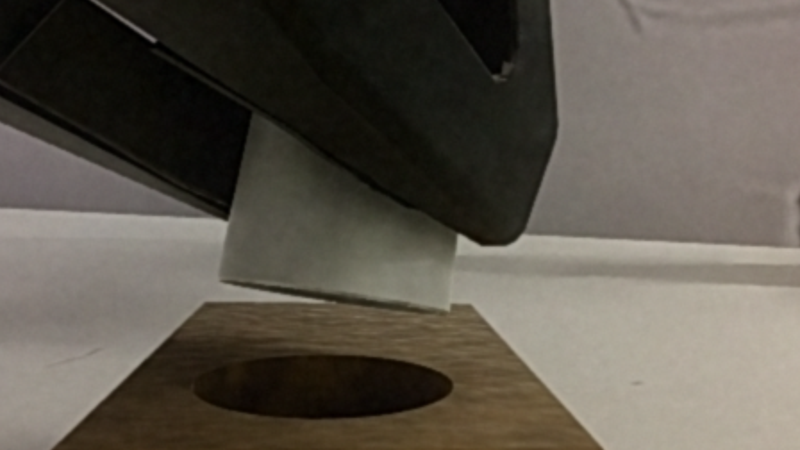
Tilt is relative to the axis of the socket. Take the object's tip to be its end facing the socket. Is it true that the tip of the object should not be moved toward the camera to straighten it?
Yes
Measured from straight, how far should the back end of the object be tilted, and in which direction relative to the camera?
10°, toward the camera
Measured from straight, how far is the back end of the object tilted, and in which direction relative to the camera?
10°, away from the camera
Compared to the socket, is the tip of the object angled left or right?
Left.
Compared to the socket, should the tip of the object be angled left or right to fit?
Right.
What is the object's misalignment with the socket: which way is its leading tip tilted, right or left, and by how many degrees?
Left, 8 degrees
